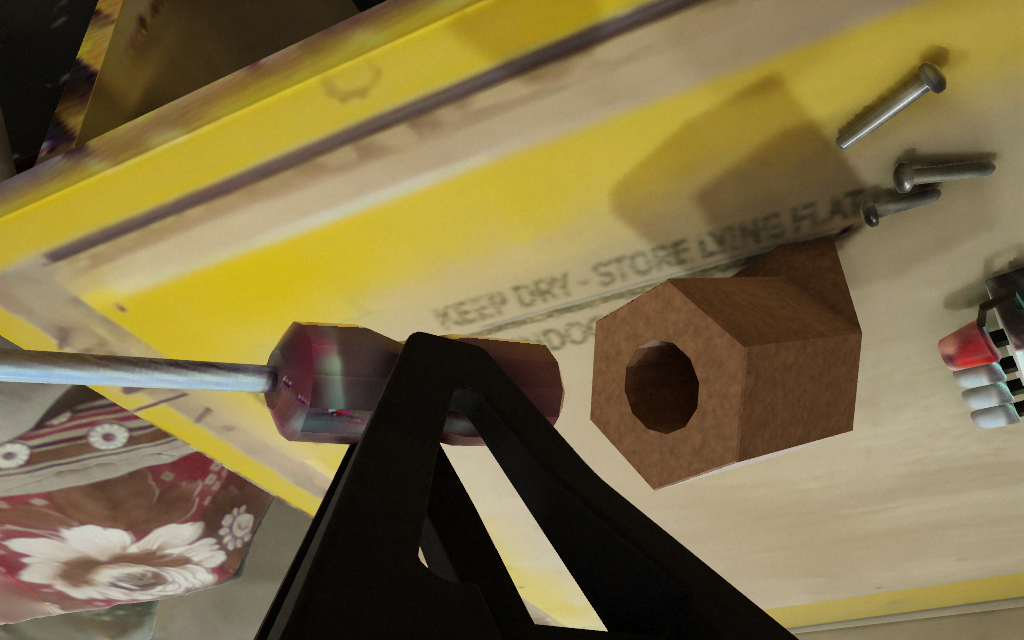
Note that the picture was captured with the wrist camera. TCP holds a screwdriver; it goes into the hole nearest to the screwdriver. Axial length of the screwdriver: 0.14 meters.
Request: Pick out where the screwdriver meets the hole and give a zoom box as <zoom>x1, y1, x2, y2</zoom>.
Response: <zoom>160, 20, 780, 640</zoom>
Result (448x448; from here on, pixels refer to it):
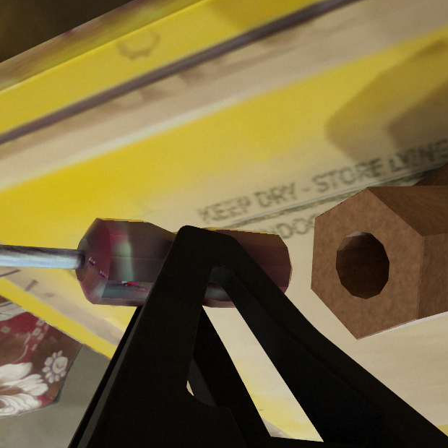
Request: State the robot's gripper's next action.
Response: Tilt the screwdriver's tail end 9° toward the bottom of the picture and 6° toward the viewer, pivoting on its leading end. Move the screwdriver 2.0 mm toward the bottom of the picture and 1.4 mm toward the viewer. Then slide it straight in.
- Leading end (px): (279, 270)
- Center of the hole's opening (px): (361, 265)
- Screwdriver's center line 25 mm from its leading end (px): (201, 266)
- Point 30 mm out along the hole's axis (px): (294, 275)
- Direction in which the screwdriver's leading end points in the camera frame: [0.82, 0.09, 0.56]
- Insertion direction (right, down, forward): [0.75, -0.04, 0.66]
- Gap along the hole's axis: 34.1 mm
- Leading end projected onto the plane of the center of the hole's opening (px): (356, 259)
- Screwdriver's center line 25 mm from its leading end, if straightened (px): (207, 280)
